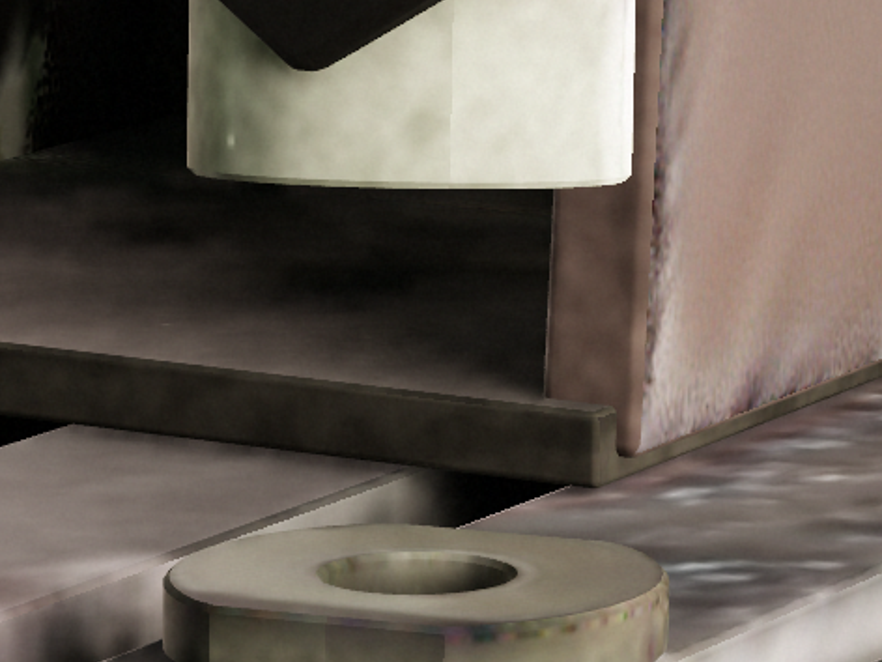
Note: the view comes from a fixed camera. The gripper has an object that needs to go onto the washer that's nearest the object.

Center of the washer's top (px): [416, 573]
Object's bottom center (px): [409, 176]
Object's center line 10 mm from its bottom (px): [411, 65]
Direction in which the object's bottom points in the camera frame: [-0.02, 1.00, 0.09]
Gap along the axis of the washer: 37 mm
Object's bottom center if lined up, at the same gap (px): [414, 176]
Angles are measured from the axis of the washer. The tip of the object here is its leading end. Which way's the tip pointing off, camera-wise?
Toward the camera.
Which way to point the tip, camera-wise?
Away from the camera.
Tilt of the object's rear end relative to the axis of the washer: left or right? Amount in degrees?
1° right
